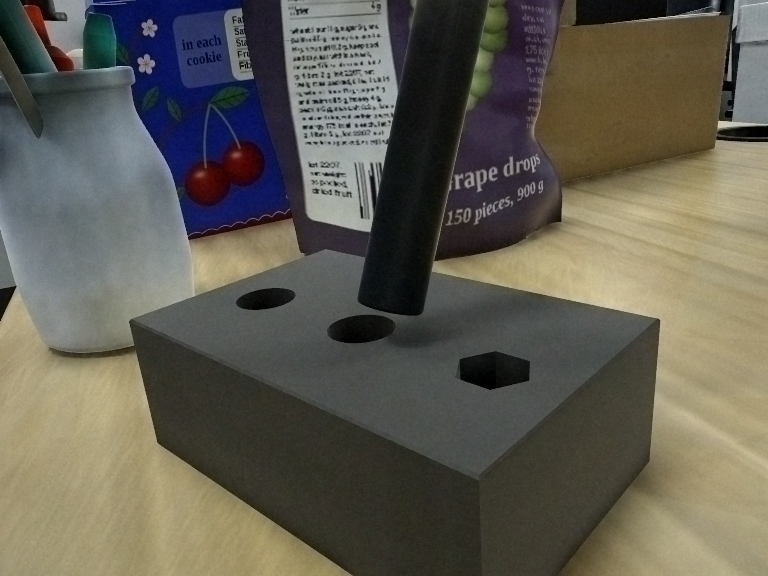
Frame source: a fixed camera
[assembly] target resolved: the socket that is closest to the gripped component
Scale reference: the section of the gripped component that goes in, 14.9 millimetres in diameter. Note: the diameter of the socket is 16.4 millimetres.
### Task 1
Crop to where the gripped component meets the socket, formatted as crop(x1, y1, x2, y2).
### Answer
crop(240, 110, 560, 430)
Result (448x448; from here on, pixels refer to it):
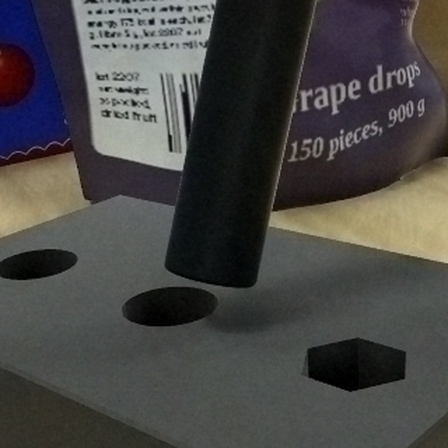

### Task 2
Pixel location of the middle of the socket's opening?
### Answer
x=169, y=305

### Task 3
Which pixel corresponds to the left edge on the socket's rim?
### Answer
x=121, y=310

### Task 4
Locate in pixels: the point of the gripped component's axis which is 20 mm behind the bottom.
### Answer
x=234, y=152

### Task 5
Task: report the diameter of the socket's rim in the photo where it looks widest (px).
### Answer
97

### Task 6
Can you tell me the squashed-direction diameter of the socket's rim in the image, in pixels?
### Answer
39

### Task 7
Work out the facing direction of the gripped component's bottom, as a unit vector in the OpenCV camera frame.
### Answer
[-0.20, 0.97, 0.13]

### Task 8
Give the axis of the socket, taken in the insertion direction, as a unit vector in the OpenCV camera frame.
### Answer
[0.08, 0.94, 0.35]

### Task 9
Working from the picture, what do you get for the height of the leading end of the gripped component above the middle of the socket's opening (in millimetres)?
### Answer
7.4

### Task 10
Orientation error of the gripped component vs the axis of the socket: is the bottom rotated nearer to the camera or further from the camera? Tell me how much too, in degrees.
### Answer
12.0° nearer

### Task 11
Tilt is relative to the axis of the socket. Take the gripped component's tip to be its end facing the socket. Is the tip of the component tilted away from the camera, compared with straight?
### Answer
No

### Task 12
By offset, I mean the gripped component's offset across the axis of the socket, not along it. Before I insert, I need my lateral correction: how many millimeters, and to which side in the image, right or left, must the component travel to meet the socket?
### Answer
6.9 mm, left

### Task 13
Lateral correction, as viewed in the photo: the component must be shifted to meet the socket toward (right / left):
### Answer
Left

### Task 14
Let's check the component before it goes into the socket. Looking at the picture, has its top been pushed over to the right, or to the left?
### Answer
Right

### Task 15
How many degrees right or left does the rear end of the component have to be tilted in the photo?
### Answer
16.3° left.

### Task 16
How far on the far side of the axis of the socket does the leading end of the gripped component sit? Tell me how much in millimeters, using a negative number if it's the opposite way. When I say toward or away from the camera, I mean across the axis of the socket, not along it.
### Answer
-7.2

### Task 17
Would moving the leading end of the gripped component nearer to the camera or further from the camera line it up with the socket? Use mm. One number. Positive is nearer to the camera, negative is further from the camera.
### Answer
-7.2

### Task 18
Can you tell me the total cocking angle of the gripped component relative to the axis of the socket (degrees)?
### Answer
20.2
